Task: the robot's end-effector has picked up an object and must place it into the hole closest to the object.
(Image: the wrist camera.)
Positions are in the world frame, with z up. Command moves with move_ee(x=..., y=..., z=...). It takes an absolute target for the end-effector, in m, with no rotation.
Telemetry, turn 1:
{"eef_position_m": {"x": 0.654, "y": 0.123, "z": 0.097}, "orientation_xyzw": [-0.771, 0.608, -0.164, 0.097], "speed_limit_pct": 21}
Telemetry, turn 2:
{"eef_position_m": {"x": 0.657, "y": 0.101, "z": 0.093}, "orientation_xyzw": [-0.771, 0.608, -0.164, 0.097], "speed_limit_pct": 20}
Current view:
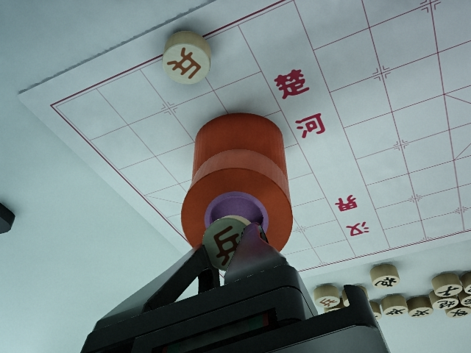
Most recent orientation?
[-0.771, 0.608, -0.164, 0.097]
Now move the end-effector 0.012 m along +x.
move_ee(x=0.669, y=0.101, z=0.093)
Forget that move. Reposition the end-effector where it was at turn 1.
move_ee(x=0.654, y=0.123, z=0.097)
